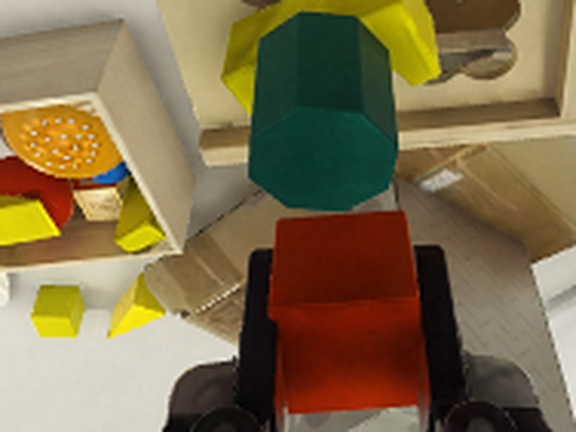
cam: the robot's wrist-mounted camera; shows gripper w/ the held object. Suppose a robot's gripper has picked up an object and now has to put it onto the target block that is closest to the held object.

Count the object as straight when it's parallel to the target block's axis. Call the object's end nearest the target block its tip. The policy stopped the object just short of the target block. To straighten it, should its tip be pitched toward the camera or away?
Its tip should be pitched toward the camera.

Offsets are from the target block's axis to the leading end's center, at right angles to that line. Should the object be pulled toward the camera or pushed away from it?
pulled

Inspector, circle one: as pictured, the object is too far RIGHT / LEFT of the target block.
Right

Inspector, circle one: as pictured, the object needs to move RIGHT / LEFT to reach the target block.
Left

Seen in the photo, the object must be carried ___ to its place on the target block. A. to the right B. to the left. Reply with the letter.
B
